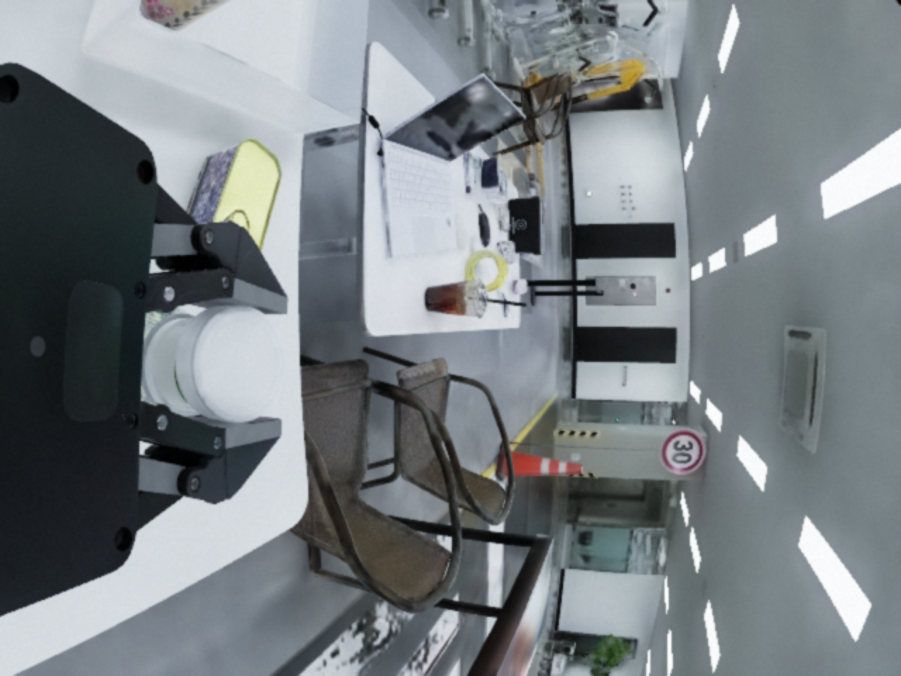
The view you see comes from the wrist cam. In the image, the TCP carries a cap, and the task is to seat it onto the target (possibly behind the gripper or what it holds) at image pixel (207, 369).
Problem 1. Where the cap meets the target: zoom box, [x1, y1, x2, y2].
[60, 270, 270, 480]
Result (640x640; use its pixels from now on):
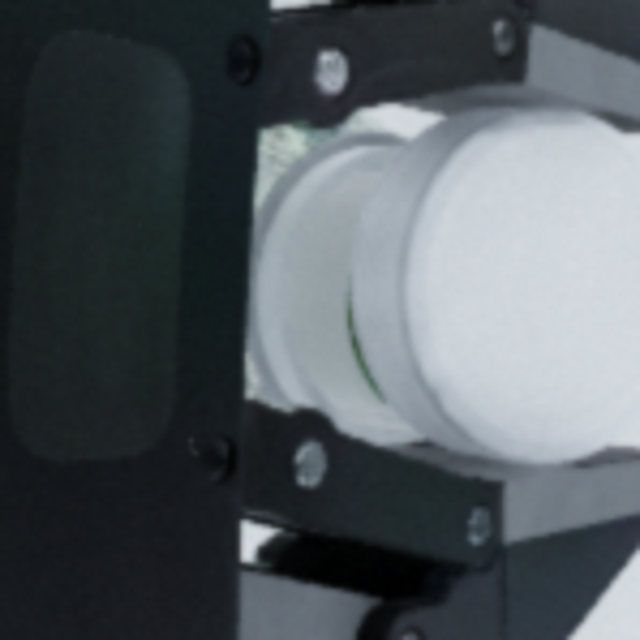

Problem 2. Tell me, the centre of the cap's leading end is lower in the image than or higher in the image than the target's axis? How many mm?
3 mm higher

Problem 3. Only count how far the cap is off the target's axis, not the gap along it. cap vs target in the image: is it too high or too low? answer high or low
high

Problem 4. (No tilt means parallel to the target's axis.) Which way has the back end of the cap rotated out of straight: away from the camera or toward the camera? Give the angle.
Toward the camera, 8°

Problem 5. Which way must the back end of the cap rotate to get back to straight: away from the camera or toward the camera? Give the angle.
Away from the camera, 8°

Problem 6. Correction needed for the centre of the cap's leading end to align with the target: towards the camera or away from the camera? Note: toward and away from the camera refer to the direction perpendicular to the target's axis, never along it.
Away

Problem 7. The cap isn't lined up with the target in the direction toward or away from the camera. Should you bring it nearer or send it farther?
Farther

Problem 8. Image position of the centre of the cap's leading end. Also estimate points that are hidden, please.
(500, 282)

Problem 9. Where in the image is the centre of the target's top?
(447, 300)

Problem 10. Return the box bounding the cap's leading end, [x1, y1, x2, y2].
[349, 108, 632, 457]

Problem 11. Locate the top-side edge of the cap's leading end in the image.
(514, 109)

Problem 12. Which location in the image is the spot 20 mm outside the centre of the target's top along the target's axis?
(553, 310)

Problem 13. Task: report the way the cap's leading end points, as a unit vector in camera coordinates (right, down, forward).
[-0.87, 0.00, 0.49]

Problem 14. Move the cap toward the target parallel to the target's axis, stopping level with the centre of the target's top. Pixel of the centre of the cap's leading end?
(408, 276)
